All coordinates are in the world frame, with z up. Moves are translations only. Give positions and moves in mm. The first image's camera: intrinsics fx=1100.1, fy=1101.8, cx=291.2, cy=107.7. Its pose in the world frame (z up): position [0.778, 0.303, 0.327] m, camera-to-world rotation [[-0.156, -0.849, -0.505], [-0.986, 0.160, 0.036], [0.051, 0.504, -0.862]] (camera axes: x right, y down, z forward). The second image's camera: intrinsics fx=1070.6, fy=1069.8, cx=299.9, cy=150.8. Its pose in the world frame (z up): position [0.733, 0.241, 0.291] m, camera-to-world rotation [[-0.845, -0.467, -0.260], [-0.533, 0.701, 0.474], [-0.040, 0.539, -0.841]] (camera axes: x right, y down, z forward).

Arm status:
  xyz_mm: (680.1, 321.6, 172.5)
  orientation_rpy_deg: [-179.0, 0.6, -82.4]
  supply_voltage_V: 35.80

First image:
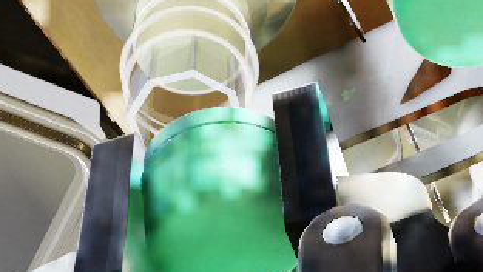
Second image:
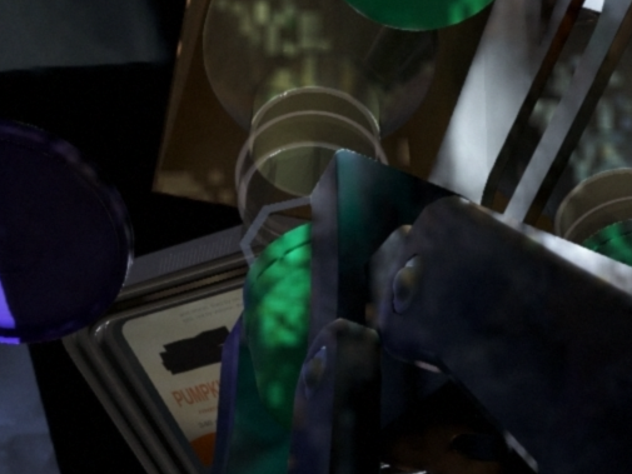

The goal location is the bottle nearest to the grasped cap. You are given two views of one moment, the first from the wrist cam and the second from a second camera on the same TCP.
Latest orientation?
[-179.0, 0.6, -82.4]
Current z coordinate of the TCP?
172.5 mm
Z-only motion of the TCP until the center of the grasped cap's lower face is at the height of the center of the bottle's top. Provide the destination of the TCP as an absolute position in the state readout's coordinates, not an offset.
(680.1, 321.6, 159.0)
